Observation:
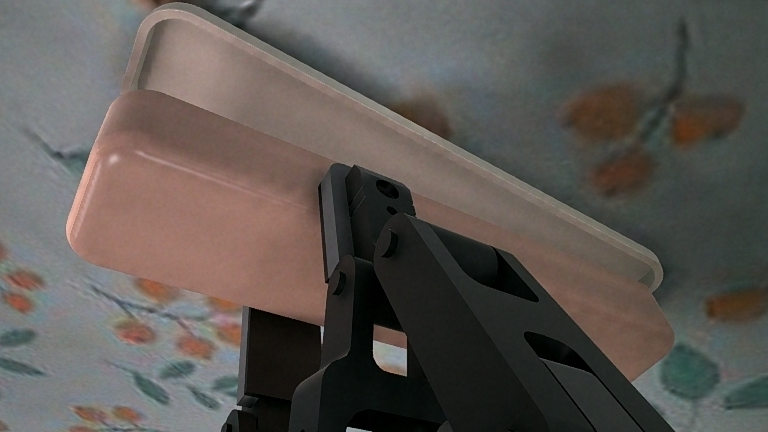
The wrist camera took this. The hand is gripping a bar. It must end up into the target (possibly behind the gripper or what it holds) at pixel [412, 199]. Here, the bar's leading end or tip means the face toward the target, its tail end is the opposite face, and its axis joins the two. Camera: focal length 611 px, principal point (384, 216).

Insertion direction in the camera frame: [0.10, -0.69, 0.72]
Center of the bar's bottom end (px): (411, 252)
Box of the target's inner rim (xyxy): [123, 3, 668, 331]
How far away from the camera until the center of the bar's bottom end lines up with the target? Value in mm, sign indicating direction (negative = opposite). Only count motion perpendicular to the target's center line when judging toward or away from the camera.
-2.4
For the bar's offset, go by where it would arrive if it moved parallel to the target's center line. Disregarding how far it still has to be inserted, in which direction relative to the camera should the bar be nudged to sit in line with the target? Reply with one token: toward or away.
toward
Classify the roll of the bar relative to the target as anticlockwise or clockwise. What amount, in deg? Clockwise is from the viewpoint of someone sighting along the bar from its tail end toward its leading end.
Clockwise, 1 degree
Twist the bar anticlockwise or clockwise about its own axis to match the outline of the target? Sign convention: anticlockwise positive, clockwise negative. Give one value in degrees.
1
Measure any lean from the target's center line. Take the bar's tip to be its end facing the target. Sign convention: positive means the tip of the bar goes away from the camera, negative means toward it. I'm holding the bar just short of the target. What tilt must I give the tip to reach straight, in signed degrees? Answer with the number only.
-3
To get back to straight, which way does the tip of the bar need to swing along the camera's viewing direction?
Toward the camera
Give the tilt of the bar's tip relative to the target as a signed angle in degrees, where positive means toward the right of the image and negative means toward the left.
-13°
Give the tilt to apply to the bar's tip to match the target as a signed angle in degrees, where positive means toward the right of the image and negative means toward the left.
+13°
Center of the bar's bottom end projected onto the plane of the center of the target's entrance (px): (415, 205)
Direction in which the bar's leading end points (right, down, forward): [-0.12, -0.65, 0.75]
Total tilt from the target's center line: 13 degrees
